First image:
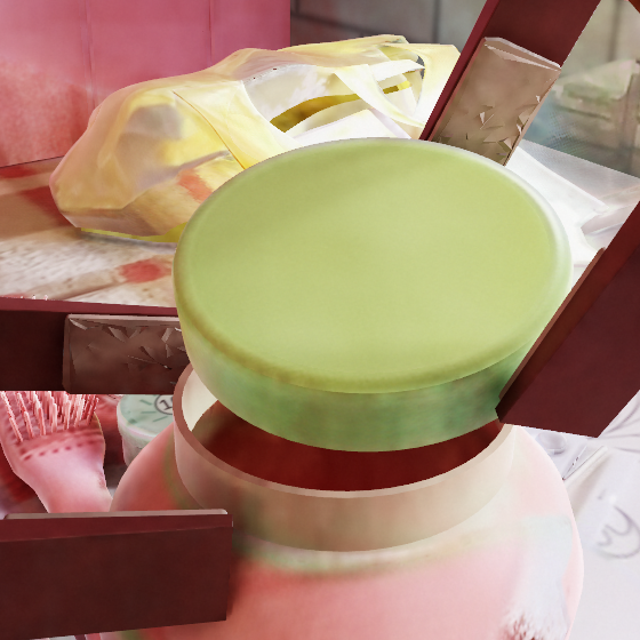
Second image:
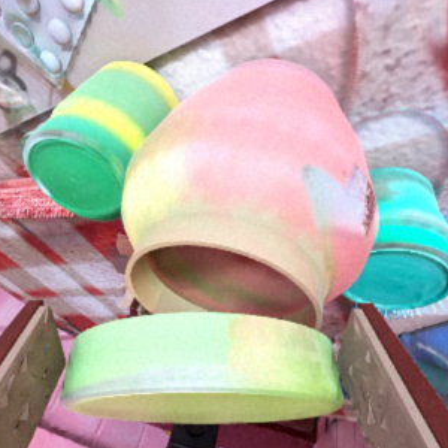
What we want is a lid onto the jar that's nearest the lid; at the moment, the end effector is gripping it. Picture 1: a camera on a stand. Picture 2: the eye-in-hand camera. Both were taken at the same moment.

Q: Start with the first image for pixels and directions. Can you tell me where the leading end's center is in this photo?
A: x=377, y=299

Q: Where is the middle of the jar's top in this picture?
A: x=349, y=388

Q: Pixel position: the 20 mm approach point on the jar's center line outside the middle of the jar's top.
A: x=351, y=311

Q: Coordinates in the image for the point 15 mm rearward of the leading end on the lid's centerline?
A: x=375, y=247

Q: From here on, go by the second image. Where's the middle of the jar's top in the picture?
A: x=218, y=306

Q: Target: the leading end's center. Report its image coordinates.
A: x=202, y=357

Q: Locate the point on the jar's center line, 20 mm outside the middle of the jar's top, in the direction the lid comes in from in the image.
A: x=204, y=355

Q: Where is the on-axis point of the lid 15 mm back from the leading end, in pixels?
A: x=202, y=407

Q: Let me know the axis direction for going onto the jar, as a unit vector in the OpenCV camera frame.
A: [0.26, -0.72, 0.64]

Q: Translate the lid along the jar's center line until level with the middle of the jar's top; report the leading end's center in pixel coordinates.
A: x=219, y=299

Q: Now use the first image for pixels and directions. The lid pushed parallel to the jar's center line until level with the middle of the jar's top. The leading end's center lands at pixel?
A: x=374, y=386

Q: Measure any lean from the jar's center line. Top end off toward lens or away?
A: toward

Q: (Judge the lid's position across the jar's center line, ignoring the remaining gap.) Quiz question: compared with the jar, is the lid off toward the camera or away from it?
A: Away from it

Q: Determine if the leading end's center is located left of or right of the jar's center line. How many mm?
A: right, 6 mm

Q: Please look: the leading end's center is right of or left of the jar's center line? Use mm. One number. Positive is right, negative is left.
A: 6

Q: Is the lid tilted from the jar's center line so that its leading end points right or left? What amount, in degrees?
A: right, 3°

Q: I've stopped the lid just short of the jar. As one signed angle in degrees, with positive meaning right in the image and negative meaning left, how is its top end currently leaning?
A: -3°
